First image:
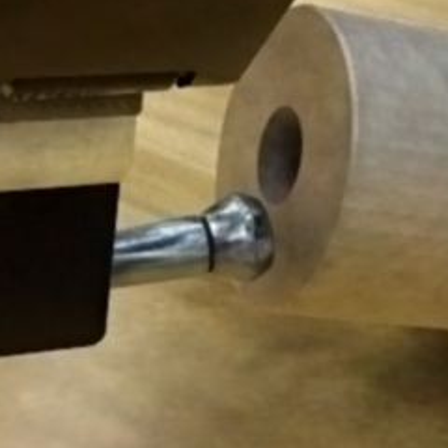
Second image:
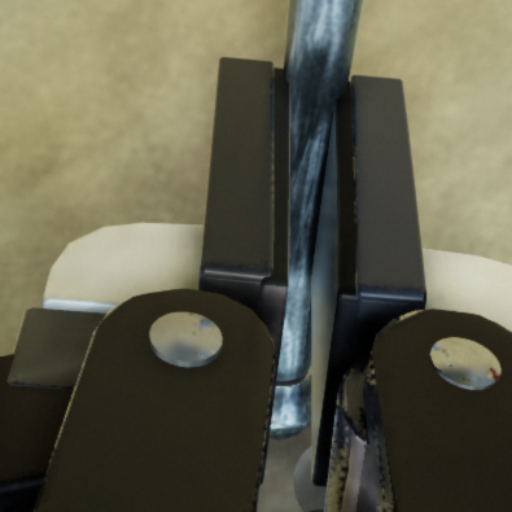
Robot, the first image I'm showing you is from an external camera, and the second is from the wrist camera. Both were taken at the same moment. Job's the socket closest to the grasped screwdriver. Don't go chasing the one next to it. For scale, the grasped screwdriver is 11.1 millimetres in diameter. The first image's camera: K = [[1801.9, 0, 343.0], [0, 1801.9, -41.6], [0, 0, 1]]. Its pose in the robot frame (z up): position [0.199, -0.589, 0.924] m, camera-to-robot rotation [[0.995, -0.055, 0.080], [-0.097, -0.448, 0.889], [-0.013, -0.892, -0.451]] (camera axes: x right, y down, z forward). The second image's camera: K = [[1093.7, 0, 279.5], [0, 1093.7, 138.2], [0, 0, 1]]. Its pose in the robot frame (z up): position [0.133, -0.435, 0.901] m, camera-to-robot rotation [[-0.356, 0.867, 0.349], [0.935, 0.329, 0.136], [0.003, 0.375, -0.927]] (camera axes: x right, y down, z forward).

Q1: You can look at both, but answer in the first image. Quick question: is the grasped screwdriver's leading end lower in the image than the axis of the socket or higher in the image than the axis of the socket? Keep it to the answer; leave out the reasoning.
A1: Lower

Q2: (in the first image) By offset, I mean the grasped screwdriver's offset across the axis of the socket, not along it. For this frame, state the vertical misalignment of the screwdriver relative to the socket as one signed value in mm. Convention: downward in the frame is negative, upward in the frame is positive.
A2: -9.8 mm

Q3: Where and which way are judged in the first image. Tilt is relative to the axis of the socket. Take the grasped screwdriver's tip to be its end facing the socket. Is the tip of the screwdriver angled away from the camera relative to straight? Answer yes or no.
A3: no

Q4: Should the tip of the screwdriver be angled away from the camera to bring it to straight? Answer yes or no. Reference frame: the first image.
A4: yes

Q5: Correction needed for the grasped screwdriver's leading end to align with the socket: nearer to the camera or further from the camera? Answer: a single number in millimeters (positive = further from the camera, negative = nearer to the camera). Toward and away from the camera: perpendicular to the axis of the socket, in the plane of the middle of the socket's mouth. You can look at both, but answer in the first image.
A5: +5.3

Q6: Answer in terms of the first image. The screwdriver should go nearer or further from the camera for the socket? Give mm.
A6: Further, 5.3 mm.
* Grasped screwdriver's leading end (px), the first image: (264, 233)
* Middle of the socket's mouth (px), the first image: (279, 155)
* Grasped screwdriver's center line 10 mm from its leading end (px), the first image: (185, 247)
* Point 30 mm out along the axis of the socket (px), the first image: (52, 124)
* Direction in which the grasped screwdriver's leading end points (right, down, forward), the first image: [0.94, -0.11, 0.33]
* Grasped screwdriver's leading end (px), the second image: (271, 417)
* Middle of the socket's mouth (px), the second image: (347, 484)
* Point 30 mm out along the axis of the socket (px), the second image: (392, 327)
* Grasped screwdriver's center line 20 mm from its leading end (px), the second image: (290, 272)
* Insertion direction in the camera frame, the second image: [-0.10, 0.72, 0.69]
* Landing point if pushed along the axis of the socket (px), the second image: (269, 431)
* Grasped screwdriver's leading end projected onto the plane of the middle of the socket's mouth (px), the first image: (287, 236)
